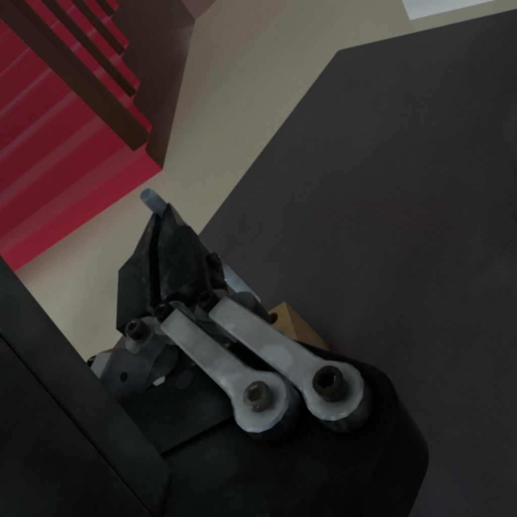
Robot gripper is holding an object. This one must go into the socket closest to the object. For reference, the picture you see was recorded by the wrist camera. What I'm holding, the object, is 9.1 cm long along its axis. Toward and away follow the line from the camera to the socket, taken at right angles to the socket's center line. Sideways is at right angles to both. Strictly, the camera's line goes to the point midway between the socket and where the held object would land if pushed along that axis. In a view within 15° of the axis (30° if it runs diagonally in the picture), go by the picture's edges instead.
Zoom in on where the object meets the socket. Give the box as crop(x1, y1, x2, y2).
crop(210, 250, 320, 360)
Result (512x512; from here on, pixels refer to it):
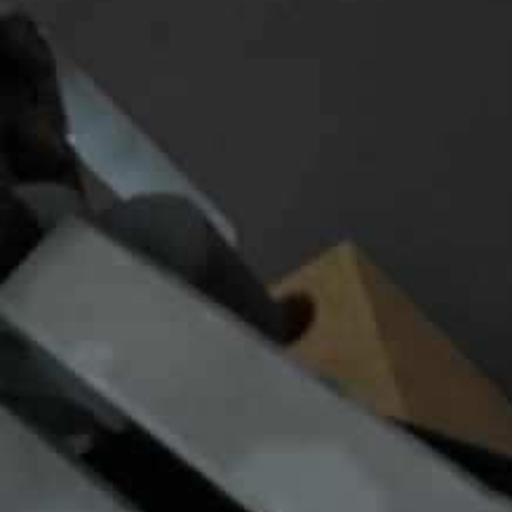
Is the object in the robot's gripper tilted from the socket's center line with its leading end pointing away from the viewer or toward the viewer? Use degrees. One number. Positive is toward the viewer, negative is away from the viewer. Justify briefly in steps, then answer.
If it were straight, the object would be seen about 50° from end-on
It's seen about 39° from end-on
Its tail end leans 50 - 39 = 11° toward the viewer, so its leading end points away from the viewer
=> -11
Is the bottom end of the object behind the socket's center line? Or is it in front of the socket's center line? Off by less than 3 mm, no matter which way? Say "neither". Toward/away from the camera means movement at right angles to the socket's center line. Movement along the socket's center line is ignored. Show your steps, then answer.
Leading end at [212, 246], socket at [288, 320]
Gap along the axis ≈ 20.0 mm
Pushed straight in, it lands at [308, 336]
Its miss has a component of 26.0 px toward the viewer
Scale that way ≈ 5.88 px/mm
Offset = 26.0 / 5.88 = 4.4 mm
=> In front
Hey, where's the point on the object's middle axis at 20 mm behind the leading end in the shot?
[127, 161]
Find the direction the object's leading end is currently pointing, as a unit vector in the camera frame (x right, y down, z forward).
[0.44, 0.51, 0.74]
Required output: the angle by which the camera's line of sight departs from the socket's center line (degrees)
47
